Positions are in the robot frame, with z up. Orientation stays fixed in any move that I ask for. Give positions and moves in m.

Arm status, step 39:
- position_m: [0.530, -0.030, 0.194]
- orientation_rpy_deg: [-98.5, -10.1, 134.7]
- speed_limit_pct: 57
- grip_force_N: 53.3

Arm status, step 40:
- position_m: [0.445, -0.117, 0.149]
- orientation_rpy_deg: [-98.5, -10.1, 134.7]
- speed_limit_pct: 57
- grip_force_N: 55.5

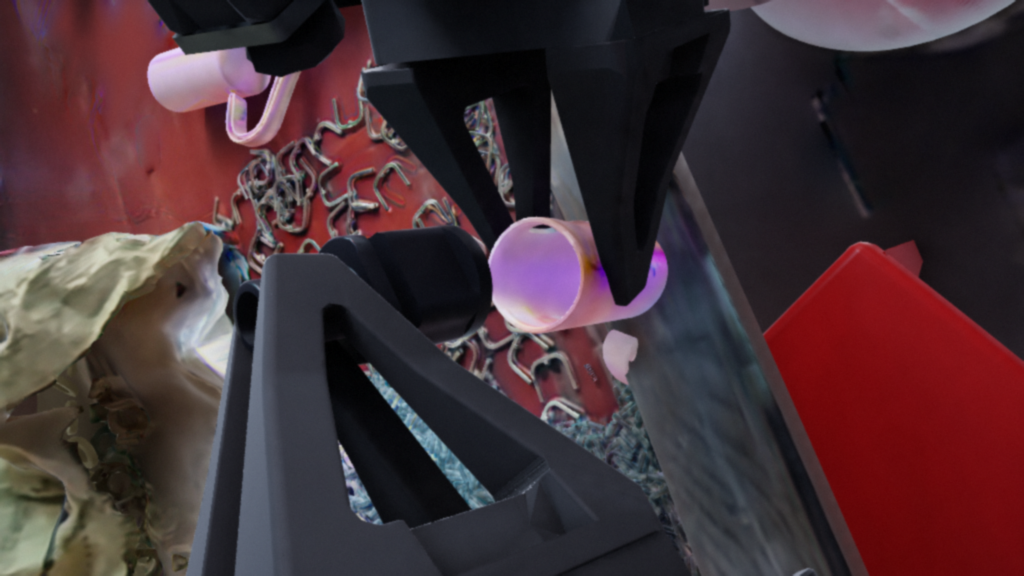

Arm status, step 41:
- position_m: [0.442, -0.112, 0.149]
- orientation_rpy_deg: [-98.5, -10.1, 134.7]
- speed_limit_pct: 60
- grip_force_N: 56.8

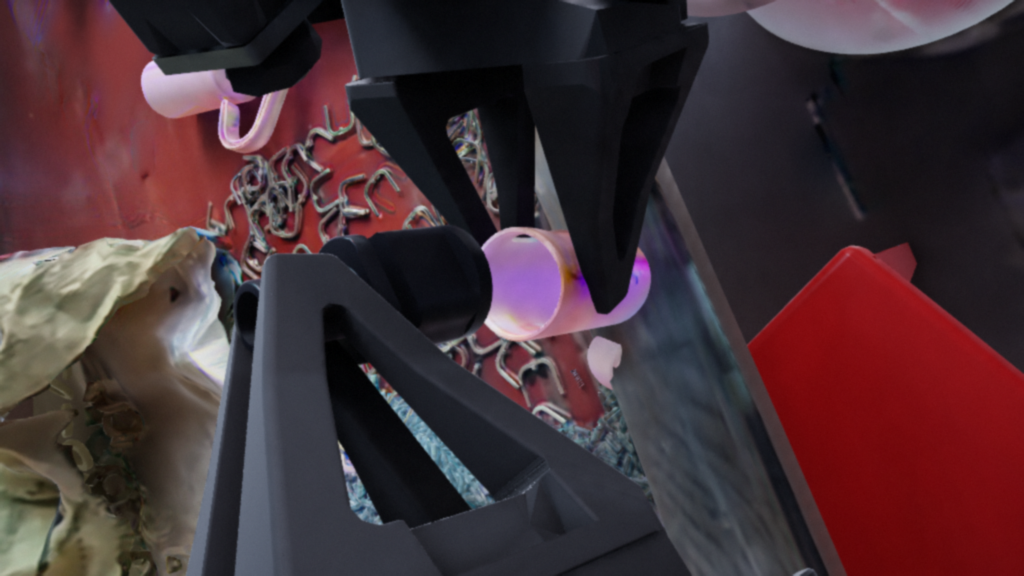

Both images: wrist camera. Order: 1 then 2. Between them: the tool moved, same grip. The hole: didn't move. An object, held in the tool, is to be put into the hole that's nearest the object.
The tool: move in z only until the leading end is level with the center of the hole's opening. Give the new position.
[0.442, -0.112, 0.121]
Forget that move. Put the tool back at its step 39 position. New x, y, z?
[0.530, -0.030, 0.194]
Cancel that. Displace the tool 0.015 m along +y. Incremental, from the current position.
[0.000, 0.015, 0.000]
